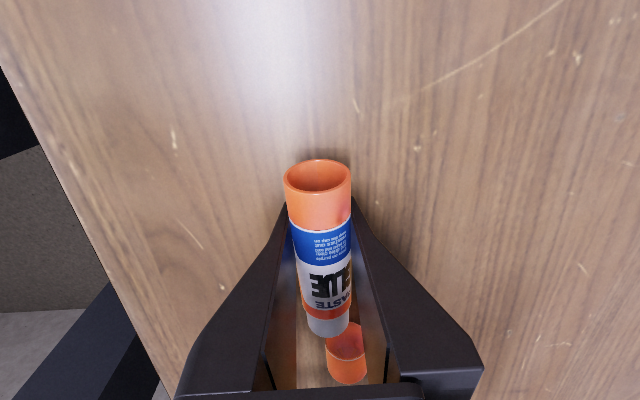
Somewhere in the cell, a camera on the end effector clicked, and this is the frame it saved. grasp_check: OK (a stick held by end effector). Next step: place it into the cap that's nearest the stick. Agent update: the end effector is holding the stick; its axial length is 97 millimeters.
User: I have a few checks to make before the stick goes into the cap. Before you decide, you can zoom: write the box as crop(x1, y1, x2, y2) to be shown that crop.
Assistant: crop(170, 120, 450, 400)
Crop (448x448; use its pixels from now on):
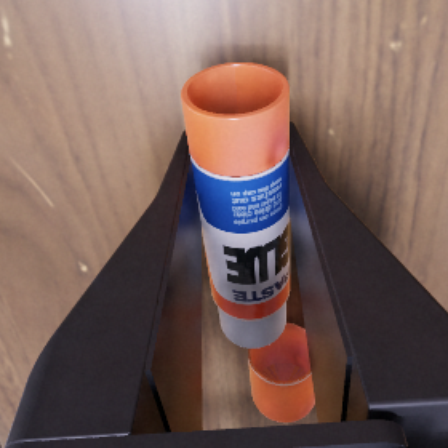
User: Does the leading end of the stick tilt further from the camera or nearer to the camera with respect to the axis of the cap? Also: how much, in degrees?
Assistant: 8 degrees further
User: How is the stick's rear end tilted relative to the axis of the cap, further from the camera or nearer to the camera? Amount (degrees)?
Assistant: 8 degrees nearer
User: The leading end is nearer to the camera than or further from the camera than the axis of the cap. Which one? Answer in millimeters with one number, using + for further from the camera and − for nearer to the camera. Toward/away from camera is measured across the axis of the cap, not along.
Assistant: -2.9
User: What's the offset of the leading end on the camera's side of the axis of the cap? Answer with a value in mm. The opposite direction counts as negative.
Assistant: +2.9
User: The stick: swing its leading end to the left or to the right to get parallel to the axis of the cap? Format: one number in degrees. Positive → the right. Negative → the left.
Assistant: 0
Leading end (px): [253, 316]
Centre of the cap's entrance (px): [282, 350]
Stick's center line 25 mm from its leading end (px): [249, 273]
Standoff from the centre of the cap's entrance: 23.1 mm
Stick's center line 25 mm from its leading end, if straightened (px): [249, 265]
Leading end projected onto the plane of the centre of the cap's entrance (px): [256, 358]
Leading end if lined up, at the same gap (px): [281, 309]
